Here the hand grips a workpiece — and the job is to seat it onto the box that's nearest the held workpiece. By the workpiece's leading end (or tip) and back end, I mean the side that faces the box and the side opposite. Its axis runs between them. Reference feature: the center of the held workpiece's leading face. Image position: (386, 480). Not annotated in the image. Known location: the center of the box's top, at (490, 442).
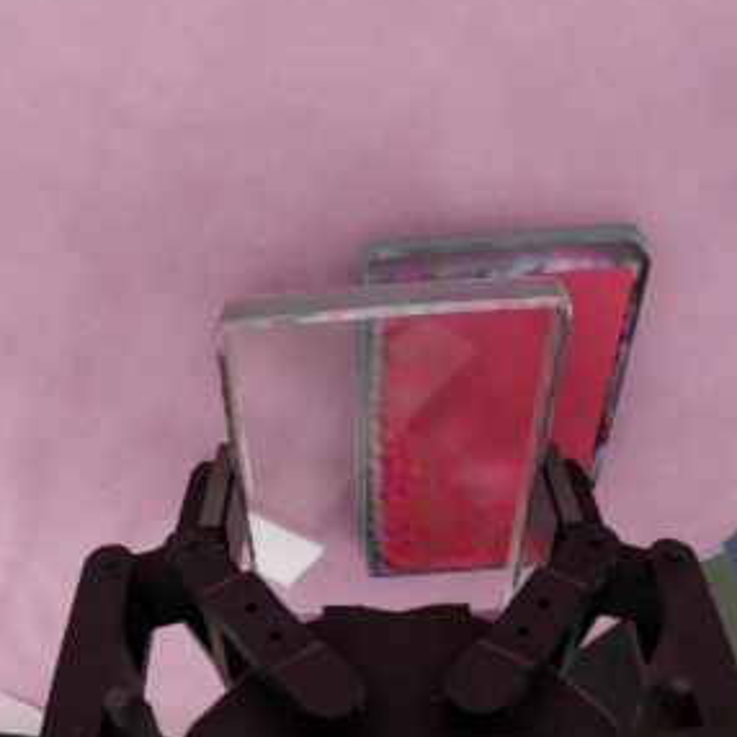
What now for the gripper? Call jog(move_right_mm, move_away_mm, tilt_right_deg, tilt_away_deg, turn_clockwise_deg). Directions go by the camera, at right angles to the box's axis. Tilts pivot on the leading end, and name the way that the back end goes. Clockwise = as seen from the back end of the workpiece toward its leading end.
jog(31.4, 8.7, 3, 1, 0)
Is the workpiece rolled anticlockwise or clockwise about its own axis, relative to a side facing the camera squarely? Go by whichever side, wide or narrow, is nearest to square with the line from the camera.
Clockwise
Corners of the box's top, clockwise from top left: (360, 263), (653, 262), (575, 564), (366, 580)
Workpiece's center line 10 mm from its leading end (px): (387, 506)
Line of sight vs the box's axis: 44°
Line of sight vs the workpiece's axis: 44°
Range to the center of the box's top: 22.5 cm
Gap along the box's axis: 16 mm
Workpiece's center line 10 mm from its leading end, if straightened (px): (389, 506)
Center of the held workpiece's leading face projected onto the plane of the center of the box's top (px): (381, 442)
